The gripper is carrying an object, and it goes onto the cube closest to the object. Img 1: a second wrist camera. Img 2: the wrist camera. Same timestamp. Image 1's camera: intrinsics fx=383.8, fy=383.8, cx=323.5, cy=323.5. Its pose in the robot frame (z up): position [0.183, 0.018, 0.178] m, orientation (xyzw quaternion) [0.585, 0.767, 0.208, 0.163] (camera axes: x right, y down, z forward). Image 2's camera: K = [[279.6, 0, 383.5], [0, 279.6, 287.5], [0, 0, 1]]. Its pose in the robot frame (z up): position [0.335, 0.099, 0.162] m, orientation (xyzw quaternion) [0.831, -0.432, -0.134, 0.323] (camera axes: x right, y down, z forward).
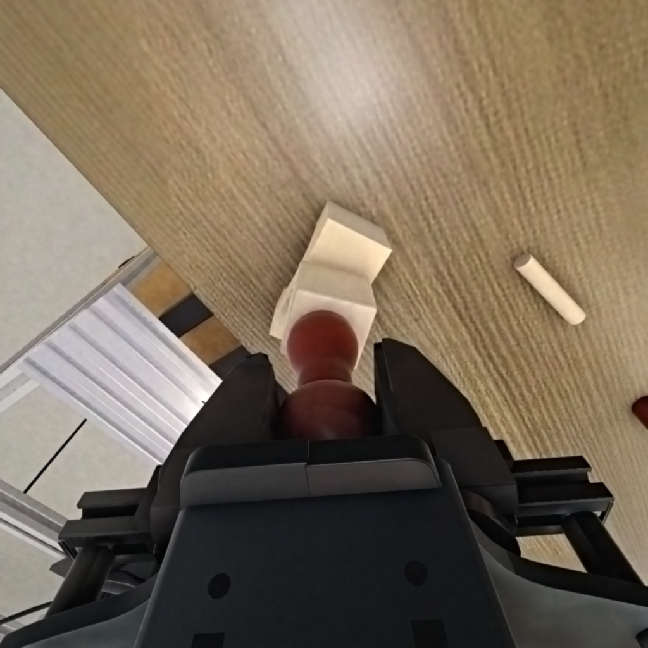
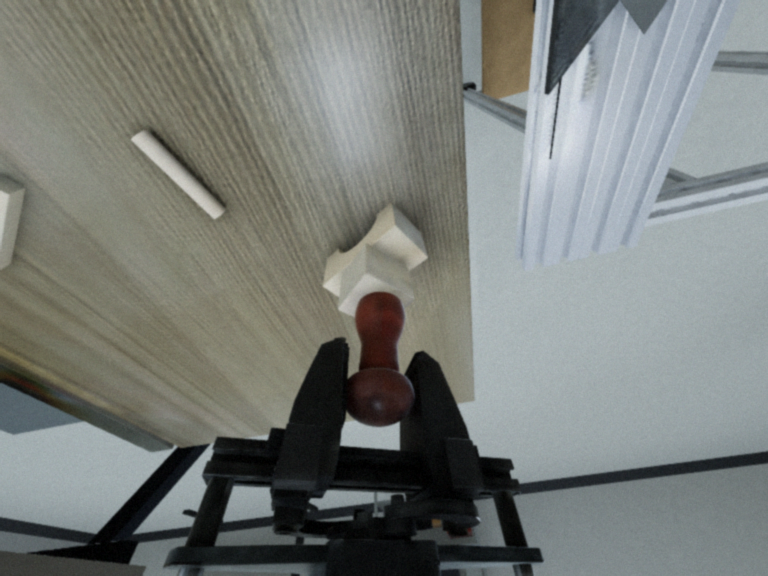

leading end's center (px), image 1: [321, 338]
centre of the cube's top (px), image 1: [327, 333]
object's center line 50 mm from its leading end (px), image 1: [329, 439]
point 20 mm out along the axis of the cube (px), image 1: [327, 365]
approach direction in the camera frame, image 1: [0.01, -0.51, 0.86]
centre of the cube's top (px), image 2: [375, 304]
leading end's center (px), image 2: [380, 307]
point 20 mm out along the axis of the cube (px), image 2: [377, 335]
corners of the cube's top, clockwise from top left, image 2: [366, 273], [416, 299], [383, 330], [335, 310]
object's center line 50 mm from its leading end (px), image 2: [378, 403]
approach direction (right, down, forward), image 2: [-0.06, -0.65, 0.75]
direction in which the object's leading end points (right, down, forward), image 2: [0.01, -0.68, 0.74]
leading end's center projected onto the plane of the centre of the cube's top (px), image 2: [380, 304]
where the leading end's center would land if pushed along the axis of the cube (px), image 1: [321, 335]
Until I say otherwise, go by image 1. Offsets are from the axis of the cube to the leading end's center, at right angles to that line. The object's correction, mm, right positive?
2.1 mm
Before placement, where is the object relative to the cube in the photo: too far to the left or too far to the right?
It's too far to the left.
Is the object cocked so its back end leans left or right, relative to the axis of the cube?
right
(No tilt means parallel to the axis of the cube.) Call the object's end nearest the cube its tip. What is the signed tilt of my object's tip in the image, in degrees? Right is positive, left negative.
-3°
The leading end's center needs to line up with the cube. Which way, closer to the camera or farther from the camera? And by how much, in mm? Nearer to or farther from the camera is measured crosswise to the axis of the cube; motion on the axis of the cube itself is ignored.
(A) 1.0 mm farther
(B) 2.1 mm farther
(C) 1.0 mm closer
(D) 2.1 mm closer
C
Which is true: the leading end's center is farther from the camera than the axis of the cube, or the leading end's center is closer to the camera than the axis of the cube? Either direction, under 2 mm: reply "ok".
ok
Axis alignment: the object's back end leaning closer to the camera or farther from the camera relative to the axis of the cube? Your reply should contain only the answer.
closer
